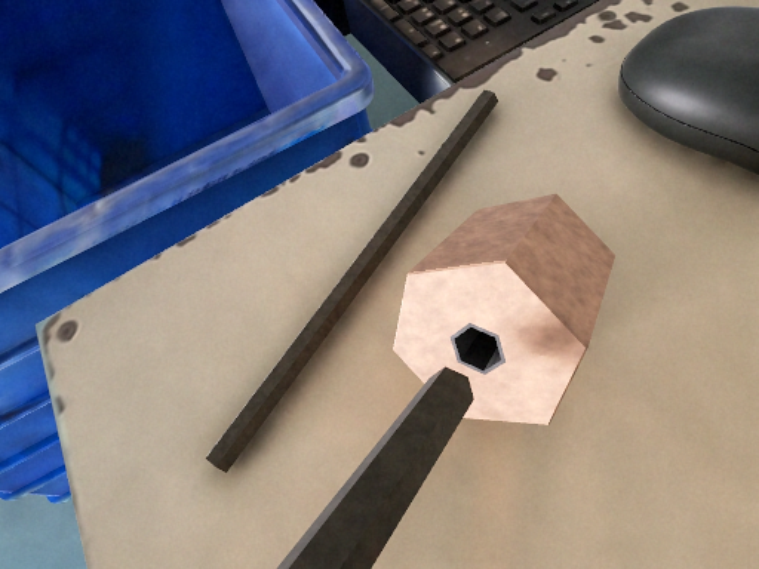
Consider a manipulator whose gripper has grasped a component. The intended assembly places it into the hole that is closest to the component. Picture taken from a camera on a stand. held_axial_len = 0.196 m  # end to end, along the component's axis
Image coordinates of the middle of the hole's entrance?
(477, 349)
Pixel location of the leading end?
(451, 387)
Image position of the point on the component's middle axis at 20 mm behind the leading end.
(409, 447)
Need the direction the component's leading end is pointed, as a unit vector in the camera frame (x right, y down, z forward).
[0.49, -0.35, 0.80]
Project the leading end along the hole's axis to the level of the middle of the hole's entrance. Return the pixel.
(476, 349)
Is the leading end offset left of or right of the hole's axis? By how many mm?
0 mm
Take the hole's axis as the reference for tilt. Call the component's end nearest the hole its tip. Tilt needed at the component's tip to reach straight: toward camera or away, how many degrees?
Toward, 5°
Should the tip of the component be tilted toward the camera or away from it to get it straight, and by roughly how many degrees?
Toward the camera, 5°
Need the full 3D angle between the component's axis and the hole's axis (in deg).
5
